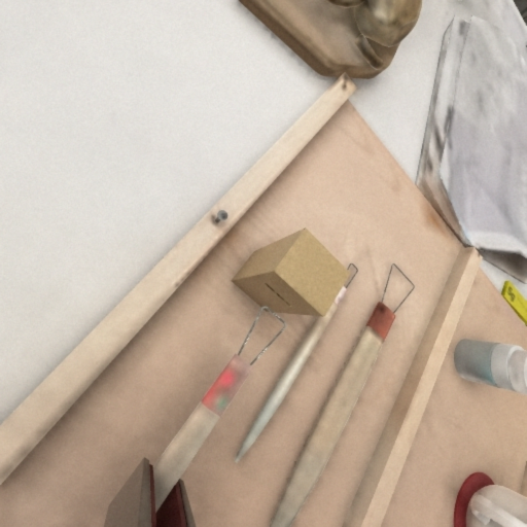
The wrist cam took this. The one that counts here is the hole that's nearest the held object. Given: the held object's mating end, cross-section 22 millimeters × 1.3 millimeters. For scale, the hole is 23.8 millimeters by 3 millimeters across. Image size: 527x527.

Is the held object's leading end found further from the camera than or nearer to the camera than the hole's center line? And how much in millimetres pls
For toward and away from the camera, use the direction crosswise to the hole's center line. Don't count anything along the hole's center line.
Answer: Hard to tell from this view: probably between 4 mm further and 14 mm further. A closer look or another angle would help.
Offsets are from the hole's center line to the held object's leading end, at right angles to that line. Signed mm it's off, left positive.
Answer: -6 mm
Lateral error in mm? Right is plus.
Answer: 6 mm
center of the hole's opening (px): (278, 295)
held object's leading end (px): (276, 314)
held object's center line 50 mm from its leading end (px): (229, 382)
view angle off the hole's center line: 73°
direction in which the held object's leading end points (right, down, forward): [0.58, -0.74, 0.34]
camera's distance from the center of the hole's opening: 17.6 cm
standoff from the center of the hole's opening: 10 mm
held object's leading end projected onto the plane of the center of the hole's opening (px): (284, 302)
